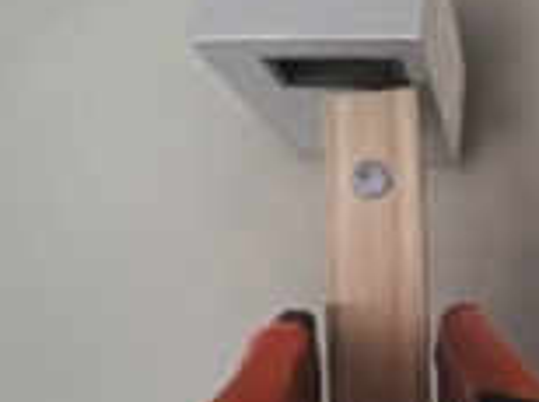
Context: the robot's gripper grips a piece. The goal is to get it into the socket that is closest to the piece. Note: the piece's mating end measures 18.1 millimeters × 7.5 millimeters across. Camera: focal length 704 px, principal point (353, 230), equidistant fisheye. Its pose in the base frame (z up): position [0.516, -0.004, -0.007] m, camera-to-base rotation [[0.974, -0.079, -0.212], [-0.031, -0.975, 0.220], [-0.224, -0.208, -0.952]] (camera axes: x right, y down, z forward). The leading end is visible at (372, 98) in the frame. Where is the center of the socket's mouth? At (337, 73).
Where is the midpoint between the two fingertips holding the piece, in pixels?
(378, 351)

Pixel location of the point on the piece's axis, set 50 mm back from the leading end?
(380, 356)

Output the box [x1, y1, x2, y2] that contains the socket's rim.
[272, 59, 400, 87]

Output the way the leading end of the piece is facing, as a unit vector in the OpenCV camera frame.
[-0.02, -0.98, 0.21]

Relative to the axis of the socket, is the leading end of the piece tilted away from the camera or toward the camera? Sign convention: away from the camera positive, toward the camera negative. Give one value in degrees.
2

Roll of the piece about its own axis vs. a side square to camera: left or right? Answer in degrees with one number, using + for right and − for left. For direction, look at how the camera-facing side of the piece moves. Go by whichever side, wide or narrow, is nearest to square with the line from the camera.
-9

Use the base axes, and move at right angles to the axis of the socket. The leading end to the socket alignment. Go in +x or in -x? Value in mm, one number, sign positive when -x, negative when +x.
8.4

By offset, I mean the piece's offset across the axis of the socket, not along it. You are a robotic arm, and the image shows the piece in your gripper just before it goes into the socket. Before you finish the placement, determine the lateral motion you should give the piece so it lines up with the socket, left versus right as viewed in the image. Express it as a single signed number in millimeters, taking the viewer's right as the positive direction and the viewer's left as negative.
-7.5 mm

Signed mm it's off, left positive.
-7.5 mm

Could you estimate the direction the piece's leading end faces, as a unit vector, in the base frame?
[0.01, 1.00, 0.00]

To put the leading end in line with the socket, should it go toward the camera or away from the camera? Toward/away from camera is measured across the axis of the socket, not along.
Away

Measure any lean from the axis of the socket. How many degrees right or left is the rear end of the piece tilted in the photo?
8° right.

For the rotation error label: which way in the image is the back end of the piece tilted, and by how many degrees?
Right, 8°

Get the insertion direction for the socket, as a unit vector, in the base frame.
[0.15, 0.99, 0.00]

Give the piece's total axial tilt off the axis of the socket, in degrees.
8°
